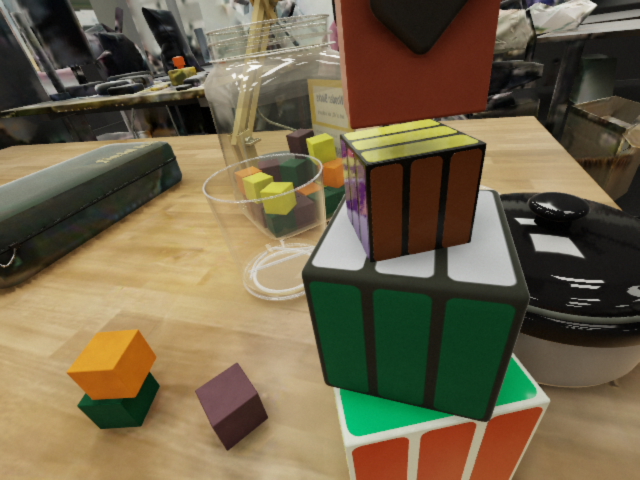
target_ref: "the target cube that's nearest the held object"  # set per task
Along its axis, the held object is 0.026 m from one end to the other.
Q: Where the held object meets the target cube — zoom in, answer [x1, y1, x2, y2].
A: [240, 0, 570, 330]
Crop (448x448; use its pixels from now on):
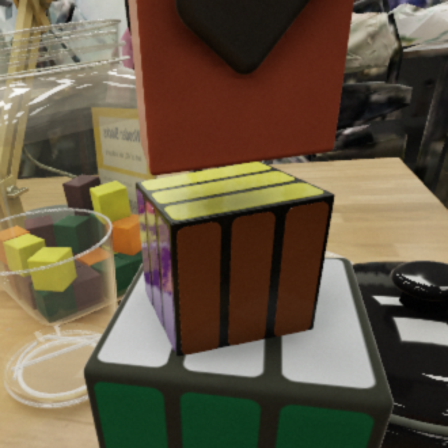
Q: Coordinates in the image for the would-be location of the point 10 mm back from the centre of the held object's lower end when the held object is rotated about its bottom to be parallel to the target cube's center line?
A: (222, 80)
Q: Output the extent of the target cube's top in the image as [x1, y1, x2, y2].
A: [134, 159, 337, 223]
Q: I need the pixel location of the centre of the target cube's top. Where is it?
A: (221, 186)
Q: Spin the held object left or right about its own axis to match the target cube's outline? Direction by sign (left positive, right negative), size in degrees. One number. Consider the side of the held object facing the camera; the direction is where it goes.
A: -9
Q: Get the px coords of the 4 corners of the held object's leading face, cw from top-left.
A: (141, 147), (275, 128), (335, 152), (150, 177)
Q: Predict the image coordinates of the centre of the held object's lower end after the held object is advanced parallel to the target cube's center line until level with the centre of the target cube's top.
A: (220, 200)
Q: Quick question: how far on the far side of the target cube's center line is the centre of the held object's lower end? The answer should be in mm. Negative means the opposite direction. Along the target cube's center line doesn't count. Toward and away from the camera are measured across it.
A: -8.2
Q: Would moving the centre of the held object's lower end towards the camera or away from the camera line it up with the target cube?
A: away
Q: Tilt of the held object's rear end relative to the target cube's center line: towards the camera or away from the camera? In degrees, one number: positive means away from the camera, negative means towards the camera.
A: 1
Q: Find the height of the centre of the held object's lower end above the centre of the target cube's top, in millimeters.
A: 8.6
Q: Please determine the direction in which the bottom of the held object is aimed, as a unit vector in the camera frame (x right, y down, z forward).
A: [0.13, 0.84, 0.52]
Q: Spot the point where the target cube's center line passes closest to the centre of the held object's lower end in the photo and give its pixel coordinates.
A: (222, 139)
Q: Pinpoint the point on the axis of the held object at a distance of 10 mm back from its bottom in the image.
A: (222, 80)
